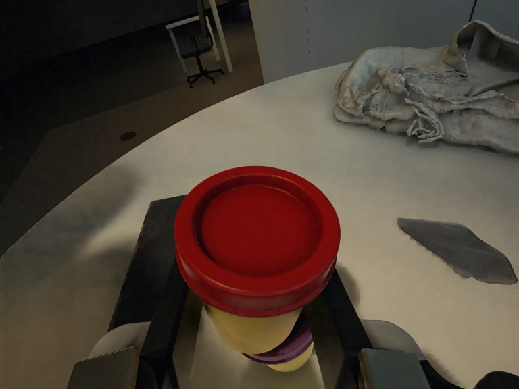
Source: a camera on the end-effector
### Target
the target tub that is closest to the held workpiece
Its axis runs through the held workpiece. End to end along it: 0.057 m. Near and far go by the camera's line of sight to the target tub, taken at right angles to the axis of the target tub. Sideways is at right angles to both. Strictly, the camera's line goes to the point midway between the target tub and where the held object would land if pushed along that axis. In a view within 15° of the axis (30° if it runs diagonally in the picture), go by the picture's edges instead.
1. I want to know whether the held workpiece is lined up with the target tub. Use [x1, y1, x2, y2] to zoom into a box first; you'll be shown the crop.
[80, 79, 390, 389]
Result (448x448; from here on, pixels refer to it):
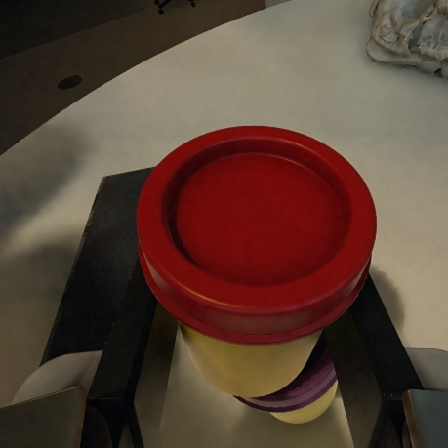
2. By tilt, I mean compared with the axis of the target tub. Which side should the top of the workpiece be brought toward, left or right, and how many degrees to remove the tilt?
Left, 12°
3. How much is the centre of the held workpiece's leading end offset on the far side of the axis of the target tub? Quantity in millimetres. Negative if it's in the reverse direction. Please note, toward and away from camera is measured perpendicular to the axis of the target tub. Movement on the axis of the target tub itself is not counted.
-6.2
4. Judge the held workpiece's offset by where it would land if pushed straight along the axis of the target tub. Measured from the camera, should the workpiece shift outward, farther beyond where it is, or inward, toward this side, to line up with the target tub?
Outward
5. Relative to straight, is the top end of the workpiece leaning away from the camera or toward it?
It leans 7 degrees toward the camera.
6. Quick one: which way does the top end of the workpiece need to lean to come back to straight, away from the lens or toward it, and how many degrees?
Away from the lens, 7°
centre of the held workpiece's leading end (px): (249, 326)
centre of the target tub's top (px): (273, 319)
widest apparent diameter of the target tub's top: 146 px
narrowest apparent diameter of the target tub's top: 137 px
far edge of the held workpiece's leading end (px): (228, 273)
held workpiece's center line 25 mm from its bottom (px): (252, 284)
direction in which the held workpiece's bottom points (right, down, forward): [-0.04, 0.71, 0.70]
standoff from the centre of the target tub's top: 16.0 mm
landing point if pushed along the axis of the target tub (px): (260, 347)
